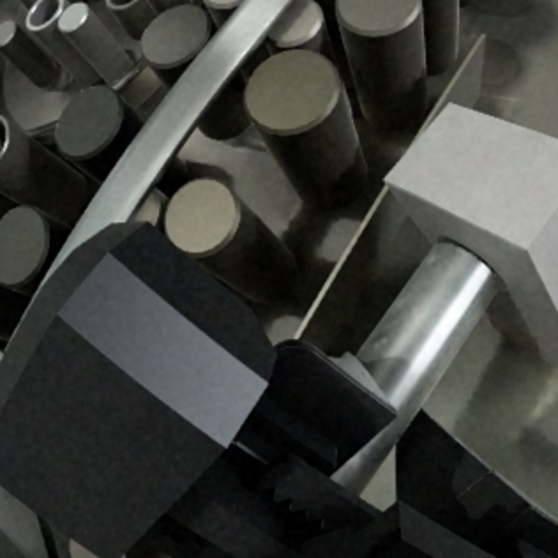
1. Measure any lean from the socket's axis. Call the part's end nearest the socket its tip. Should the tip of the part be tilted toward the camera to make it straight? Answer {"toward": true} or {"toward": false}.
{"toward": true}

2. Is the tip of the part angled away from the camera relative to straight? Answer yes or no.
yes

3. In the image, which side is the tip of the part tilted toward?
Left

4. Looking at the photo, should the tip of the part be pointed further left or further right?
It should be pointed further right.

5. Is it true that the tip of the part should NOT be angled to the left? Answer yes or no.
yes
